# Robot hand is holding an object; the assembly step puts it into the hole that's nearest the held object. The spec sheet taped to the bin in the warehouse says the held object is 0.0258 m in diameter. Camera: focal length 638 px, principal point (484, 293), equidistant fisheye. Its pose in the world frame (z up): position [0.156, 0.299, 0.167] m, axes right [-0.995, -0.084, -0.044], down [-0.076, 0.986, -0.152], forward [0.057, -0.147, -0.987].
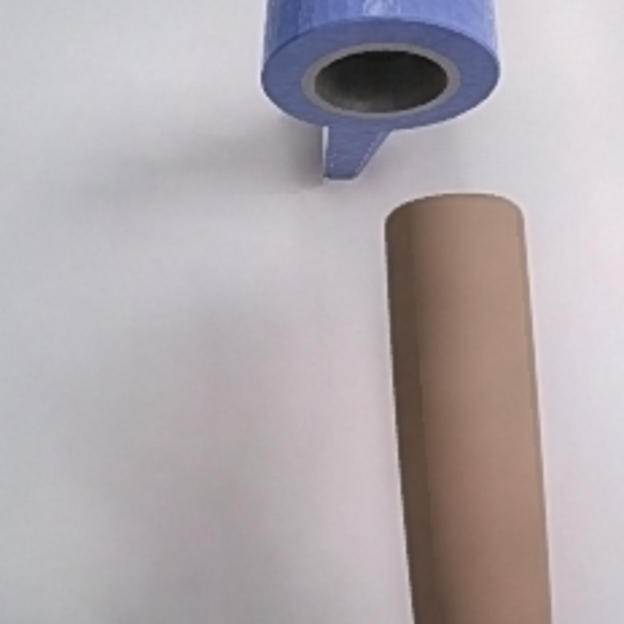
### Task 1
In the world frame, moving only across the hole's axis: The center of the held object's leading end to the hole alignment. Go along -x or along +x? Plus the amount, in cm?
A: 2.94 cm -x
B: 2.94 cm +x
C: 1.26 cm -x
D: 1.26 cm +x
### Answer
D
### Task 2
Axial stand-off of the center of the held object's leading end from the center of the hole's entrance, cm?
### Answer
2.70 cm
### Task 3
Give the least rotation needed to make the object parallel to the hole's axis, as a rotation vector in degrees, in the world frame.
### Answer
[2, 0, 0]
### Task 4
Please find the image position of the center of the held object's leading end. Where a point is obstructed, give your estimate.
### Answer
(453, 208)
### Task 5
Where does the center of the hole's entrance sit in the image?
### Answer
(381, 84)
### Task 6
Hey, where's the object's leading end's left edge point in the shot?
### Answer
(385, 212)
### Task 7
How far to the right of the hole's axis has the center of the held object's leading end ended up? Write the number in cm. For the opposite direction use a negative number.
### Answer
1.28
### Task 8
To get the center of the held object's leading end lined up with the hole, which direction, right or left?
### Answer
Left
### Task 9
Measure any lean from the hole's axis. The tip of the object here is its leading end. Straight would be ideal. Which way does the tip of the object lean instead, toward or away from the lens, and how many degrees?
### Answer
Toward the lens, 2°
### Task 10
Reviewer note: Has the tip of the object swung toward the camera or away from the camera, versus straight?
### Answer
The tip has swung 2° toward the camera.
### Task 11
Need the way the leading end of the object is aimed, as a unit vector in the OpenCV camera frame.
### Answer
[-0.07, -0.99, 0.12]
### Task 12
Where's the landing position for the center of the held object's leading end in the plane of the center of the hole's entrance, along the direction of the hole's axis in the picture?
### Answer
(445, 80)
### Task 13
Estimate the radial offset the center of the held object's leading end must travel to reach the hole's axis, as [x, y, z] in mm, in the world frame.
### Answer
[12.6, 2.0, 1.2]
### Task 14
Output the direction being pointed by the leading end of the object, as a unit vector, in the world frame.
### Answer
[0.15, -0.99, 0.03]
